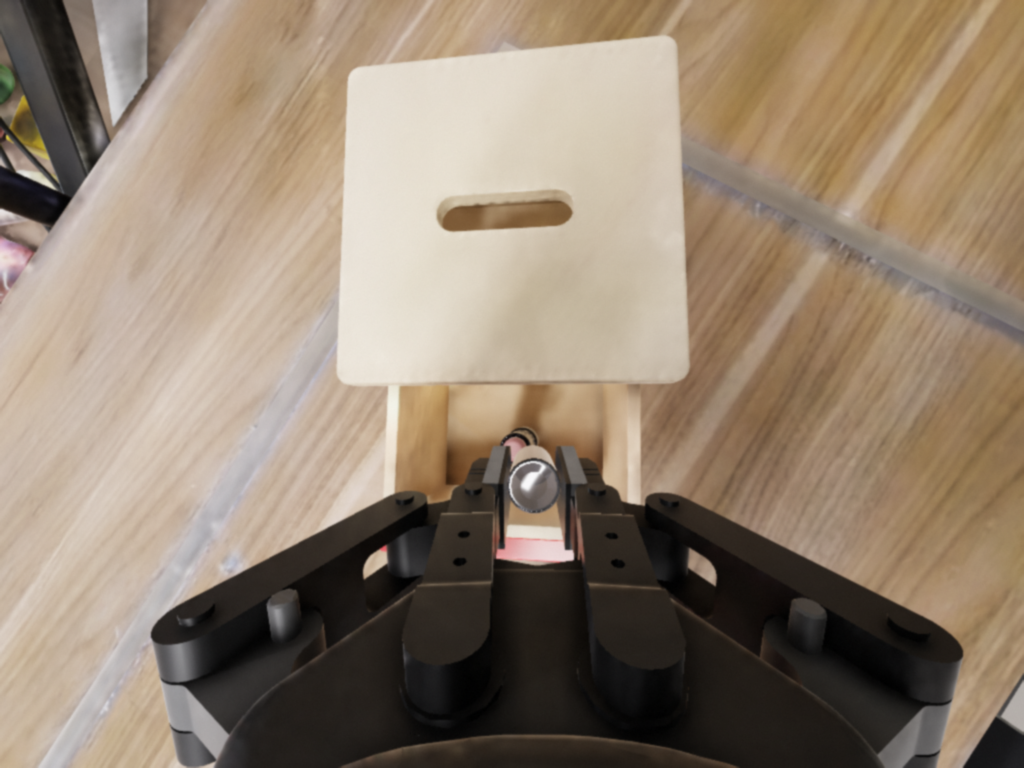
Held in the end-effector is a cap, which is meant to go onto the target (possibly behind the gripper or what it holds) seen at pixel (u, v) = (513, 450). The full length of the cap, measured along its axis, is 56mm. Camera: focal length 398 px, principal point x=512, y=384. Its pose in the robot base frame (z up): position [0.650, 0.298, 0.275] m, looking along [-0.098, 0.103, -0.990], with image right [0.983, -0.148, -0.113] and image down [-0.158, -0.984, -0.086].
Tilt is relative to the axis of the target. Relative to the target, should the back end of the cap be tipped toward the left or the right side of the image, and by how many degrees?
Toward the left side, 4 degrees

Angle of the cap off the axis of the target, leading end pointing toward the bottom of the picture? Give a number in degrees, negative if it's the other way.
0

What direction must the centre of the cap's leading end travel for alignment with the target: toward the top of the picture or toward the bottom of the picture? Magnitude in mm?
7 mm up

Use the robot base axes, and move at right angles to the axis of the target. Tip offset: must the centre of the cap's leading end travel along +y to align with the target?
Yes

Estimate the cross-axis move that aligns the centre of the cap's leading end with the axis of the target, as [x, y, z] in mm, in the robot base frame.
[-8.2, 8.1, 0.0]

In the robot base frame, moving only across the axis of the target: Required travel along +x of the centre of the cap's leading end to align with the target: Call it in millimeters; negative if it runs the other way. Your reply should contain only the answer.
-8

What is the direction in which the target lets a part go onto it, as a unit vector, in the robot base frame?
[0.00, 0.00, -1.00]

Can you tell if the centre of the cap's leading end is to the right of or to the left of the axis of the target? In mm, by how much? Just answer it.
9 mm right

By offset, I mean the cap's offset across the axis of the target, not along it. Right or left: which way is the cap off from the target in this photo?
It's off to the right.
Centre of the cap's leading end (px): x=532, y=465
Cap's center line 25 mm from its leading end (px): x=533, y=472
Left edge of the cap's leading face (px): x=513, y=465
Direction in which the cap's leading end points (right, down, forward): [0.05, 0.08, 1.00]
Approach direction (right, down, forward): [0.11, 0.09, 0.99]
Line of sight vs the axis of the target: 8°

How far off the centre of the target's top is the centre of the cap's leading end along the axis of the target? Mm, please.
Can't tell exactly when looking along the axis: about 0 to 20 mm. A side view would settle it.
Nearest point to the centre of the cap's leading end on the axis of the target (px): x=513, y=450
